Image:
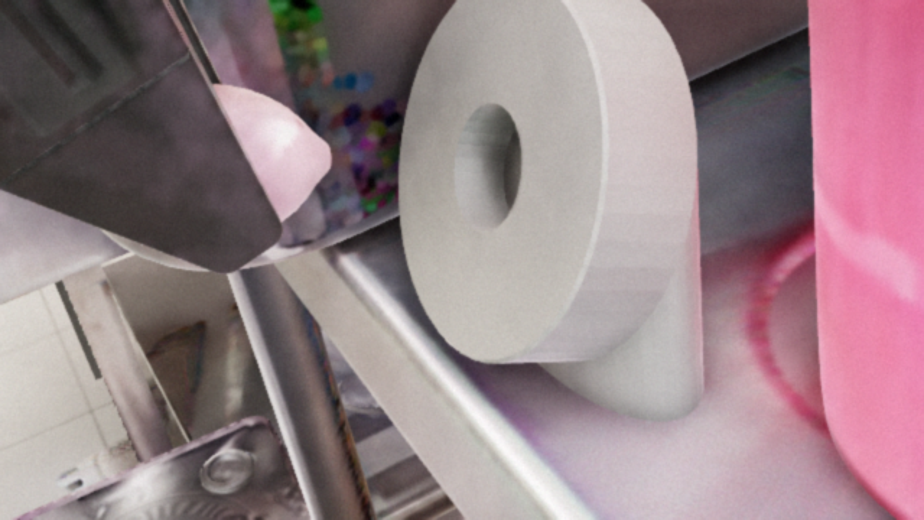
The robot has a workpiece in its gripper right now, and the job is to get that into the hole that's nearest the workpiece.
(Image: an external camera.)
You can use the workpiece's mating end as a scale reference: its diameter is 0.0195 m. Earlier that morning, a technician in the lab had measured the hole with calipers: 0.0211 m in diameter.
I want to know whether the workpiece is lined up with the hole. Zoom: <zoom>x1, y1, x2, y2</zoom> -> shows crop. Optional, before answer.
<zoom>220, 40, 600, 420</zoom>
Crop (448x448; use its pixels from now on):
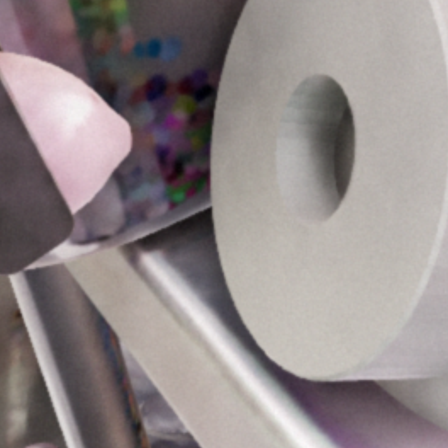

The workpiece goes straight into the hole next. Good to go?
No. Tilt the workpiece's tail end 7 deg up in the image and 3 deg toward the camera, pivoting on its leading end. Then guide it straight in.
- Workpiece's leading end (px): (129, 137)
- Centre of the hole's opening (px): (313, 150)
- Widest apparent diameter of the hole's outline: 152 px
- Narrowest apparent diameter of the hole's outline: 79 px
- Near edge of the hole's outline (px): (355, 153)
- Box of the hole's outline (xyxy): [276, 73, 354, 225]
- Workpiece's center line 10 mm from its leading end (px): (54, 142)
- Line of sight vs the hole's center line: 59 deg
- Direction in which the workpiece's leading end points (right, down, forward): [0.89, -0.10, 0.45]
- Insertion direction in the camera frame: [0.86, 0.02, 0.51]
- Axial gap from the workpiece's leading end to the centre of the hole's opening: 27.8 mm
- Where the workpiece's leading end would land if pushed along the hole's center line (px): (312, 150)
